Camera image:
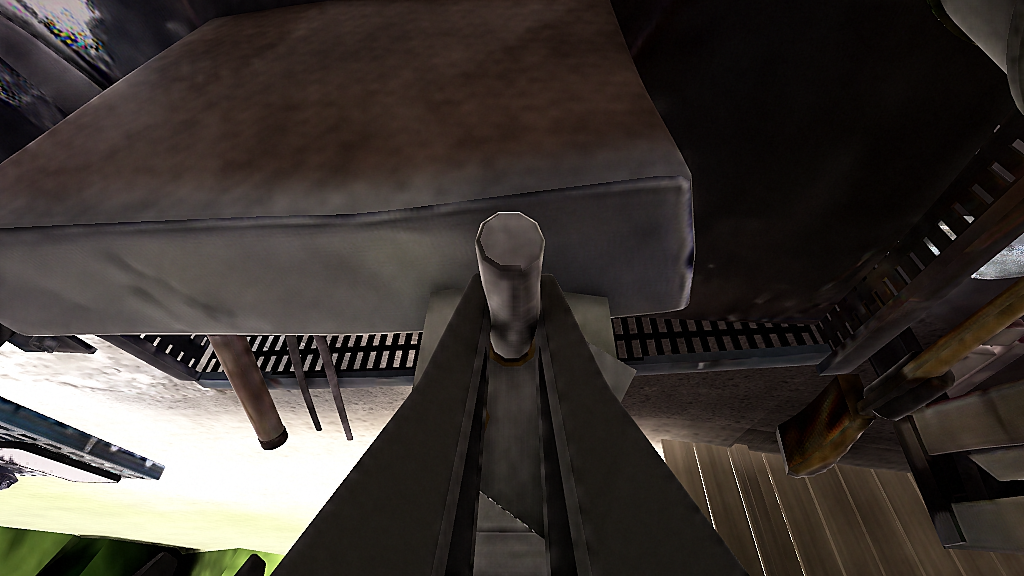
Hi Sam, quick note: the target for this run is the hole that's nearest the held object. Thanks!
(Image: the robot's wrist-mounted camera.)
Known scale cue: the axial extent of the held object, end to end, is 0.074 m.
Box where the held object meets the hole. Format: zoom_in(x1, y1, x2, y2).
zoom_in(430, 230, 580, 380)
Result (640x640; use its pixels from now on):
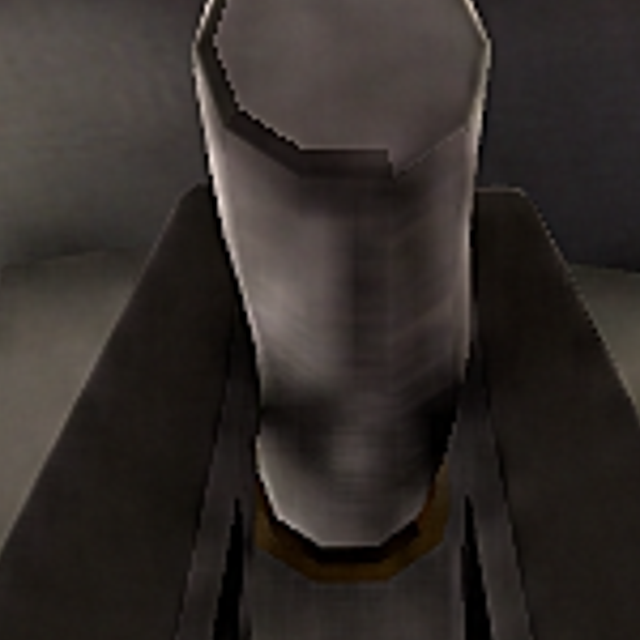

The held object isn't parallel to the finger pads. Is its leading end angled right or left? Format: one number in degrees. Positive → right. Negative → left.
-1

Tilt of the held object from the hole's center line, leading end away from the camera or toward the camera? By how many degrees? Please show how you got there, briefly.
Leading end at [345, 470]
50 mm back along its center line: [358, 278]
If it were straight, that would be at [368, 66]
The difference has a component of 200.8 px toward the camera
At about 20.96 px/mm, that's 200.8 / 20.96 = 9.6 mm
Its back end leans asin(9.6 / 50) = 11° that way, so its leading end points away from the camera
So: 11° away

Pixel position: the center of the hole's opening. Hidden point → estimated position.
[345, 485]

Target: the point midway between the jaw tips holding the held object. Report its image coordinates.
[355, 252]

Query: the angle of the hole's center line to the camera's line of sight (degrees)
19

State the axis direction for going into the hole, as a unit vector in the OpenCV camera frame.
[-0.02, 0.46, 0.89]

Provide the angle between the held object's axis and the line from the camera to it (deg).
9

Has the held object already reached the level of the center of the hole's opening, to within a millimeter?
No

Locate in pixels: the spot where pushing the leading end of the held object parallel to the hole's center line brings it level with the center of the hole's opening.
[343, 492]
